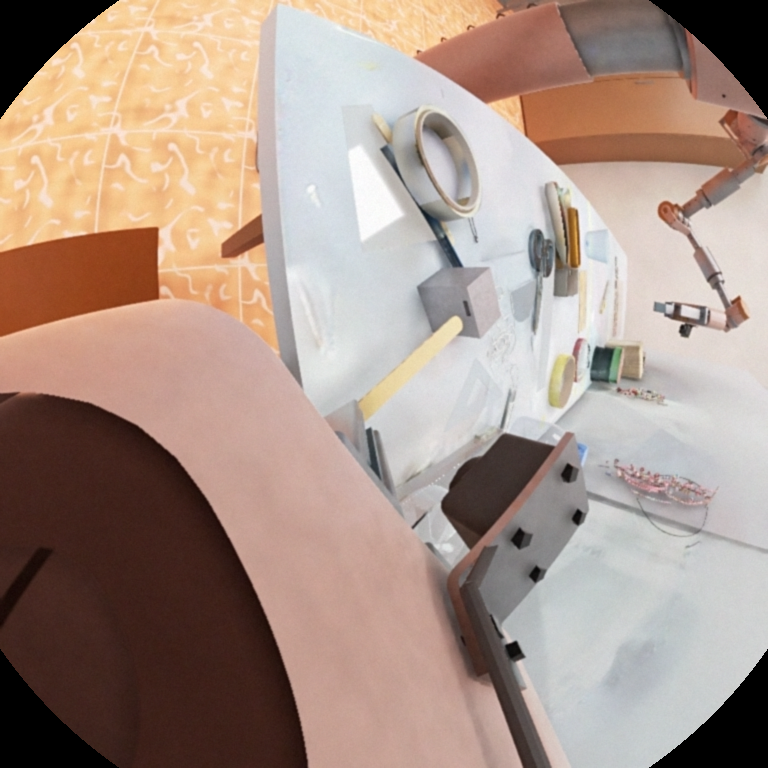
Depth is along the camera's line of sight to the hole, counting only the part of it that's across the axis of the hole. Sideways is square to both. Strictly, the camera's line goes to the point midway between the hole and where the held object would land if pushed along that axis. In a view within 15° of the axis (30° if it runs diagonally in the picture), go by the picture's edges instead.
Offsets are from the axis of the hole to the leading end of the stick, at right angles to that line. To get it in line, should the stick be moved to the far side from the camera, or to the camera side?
To the camera side, 2.5 mm.

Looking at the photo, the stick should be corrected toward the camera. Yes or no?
Yes

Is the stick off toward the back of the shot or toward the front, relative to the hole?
Toward the back

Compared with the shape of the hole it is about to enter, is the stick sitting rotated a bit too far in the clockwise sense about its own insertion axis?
No

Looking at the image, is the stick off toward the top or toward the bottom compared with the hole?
It's off toward the bottom of the image.

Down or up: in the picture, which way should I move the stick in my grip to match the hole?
up
